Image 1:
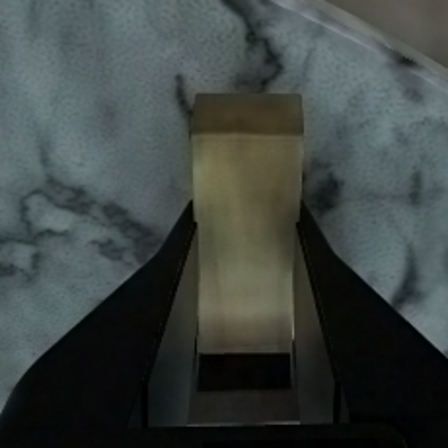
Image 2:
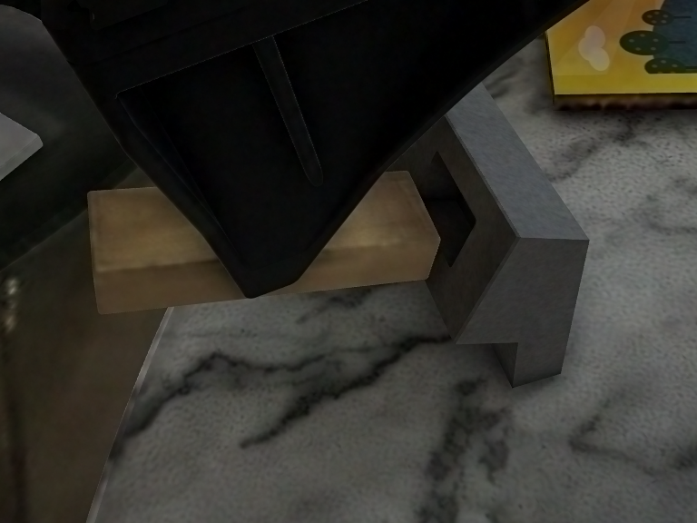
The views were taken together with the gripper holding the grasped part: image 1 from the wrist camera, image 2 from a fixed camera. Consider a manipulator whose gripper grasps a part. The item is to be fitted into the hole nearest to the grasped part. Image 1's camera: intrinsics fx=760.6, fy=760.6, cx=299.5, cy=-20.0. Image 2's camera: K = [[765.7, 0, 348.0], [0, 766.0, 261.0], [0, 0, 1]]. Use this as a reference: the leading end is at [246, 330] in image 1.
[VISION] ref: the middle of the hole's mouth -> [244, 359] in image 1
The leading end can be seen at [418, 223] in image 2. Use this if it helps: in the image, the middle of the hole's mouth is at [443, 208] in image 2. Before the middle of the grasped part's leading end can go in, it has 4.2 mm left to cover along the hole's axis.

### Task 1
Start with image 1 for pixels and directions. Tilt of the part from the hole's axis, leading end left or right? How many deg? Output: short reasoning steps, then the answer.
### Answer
Leading end at [246, 330]
50 mm back along its center line: [247, 196]
If it were straight, that would be at [245, 225]
The difference has a component of 2.1 px right
At about 4.31 px/mm, that's 2.1 / 4.31 = 0.5 mm
Its rear end leans asin(0.5 / 50) = 1° that way, so its leading end points left
=> Left, 1°

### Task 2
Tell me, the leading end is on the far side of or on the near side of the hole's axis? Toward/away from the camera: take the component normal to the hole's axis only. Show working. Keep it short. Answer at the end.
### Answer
Image 1: leading end at [246, 330], hole at [244, 359]
Image 2: leading end at [418, 223], hole at [443, 208]
Let g be the gap along the axis, d the offset away from image 1's camera, and s the offset to the right in image 1
s ≈ 0.7 mm
In image 1 it looks 7.1 mm out along the axis: 0.41 g + 0.91 d = 7.1
In image 2 it looks 5.8 mm out along the axis: 0.86 g + 0.32 d + 0.4 s = 5.8
Solving: g = 4.2 mm, d = 5.9 mm
=> Far side

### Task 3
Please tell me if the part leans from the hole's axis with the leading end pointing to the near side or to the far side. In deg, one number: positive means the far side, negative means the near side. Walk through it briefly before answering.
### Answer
If it were straight, the part would be seen about 26° from end-on
It's seen about 35° from end-on
Its rear end leans 35 - 26 = 9° to the far side, so its leading end points to the near side
=> -9
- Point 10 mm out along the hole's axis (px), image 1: [244, 342]
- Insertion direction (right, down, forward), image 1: [-0.04, 0.77, 0.63]
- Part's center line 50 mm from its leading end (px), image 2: [212, 241]
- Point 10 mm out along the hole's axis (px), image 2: [406, 206]
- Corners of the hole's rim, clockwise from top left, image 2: [436, 149], [477, 220], [450, 269], [414, 197]
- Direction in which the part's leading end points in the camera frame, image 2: [0.95, -0.09, 0.29]
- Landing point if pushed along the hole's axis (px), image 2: [433, 224]
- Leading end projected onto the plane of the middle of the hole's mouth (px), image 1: [246, 338]
